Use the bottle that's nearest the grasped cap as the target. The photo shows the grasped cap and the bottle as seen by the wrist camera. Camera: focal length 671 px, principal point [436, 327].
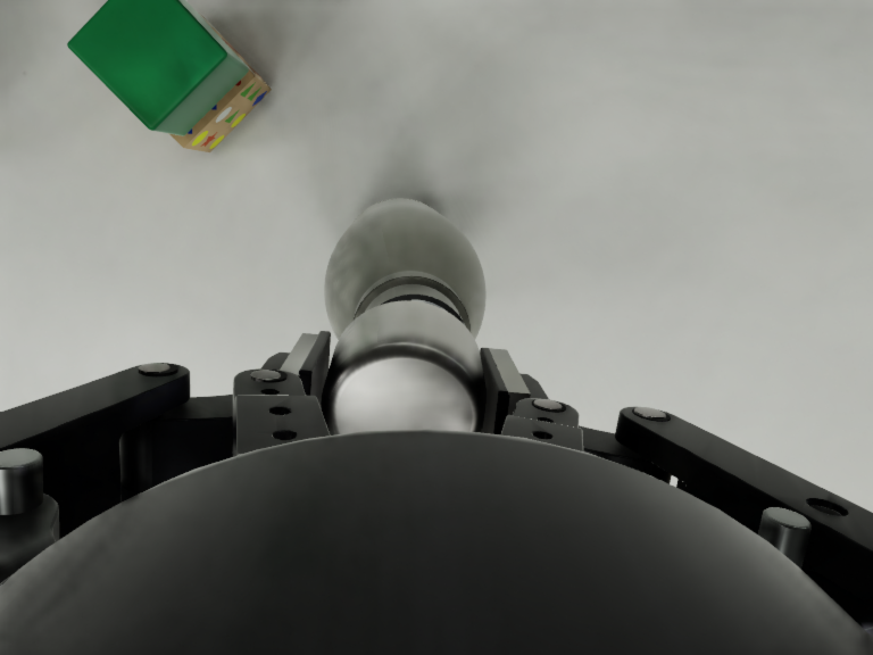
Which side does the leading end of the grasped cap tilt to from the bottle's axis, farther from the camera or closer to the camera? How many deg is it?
10.1° closer
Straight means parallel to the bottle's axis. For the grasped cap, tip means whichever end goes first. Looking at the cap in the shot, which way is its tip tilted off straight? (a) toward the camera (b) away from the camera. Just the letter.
a
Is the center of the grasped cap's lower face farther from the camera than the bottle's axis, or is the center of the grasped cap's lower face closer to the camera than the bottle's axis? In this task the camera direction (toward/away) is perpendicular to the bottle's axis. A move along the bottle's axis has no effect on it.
Farther
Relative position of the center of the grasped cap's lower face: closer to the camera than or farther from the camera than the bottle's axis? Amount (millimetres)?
1.9 mm farther
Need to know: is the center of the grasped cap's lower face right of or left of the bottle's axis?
Left
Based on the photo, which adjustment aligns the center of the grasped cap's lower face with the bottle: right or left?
Right
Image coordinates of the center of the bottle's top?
[413, 351]
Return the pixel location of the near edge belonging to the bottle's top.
[408, 293]
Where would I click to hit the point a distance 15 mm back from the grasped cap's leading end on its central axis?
[405, 395]
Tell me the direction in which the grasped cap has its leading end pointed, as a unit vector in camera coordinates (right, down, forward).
[-0.02, -0.39, 0.92]
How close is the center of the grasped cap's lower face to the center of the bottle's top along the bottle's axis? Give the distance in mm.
Hard to tell from nearly end-on: about 2 to 21 mm. A look from the side would help.
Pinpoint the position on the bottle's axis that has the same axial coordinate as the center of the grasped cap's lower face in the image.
[414, 359]
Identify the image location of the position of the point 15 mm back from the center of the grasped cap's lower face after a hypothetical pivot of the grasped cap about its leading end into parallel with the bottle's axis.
[408, 385]
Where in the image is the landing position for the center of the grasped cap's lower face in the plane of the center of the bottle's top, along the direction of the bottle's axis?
[406, 358]
